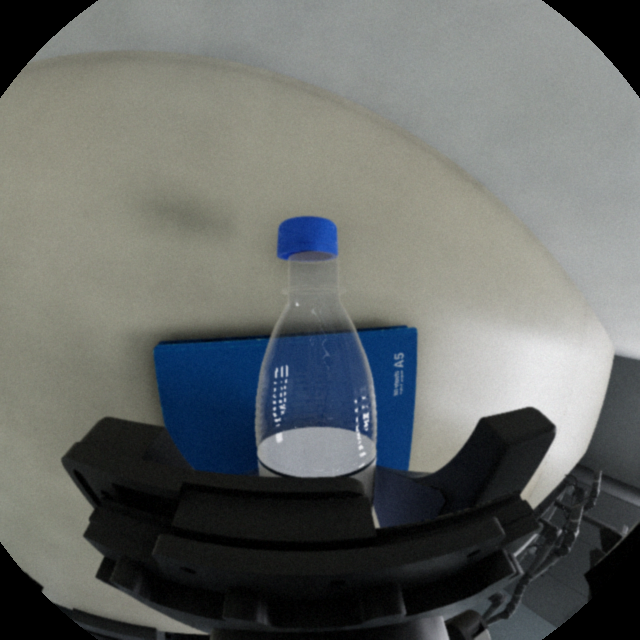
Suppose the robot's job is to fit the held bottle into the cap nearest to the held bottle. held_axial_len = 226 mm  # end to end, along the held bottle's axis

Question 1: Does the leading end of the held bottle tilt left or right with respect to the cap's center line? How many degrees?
1° left
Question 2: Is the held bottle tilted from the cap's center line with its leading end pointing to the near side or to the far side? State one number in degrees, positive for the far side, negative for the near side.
4
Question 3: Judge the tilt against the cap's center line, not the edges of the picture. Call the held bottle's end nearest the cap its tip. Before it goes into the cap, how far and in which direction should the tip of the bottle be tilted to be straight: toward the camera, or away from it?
4° toward the camera
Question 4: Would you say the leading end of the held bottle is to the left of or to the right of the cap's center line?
right
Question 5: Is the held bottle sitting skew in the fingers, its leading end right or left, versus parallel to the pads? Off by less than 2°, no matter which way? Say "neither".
neither
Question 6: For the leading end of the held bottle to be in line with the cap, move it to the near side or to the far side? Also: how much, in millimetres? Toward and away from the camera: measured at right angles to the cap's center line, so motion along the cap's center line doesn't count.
Hard to tell from this view: probably between 0.0 mm and 12.0 mm to the far side. I'd look again from closer, or from another side.
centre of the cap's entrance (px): [307, 256]
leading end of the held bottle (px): [313, 258]
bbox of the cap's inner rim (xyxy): [282, 251, 332, 260]
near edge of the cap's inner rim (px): [307, 251]
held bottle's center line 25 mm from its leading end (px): [314, 307]
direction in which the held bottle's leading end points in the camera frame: [-0.02, -1.00, 0.03]
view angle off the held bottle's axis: 75°
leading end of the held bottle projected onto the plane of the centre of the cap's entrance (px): [313, 255]
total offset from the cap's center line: 4.3 mm
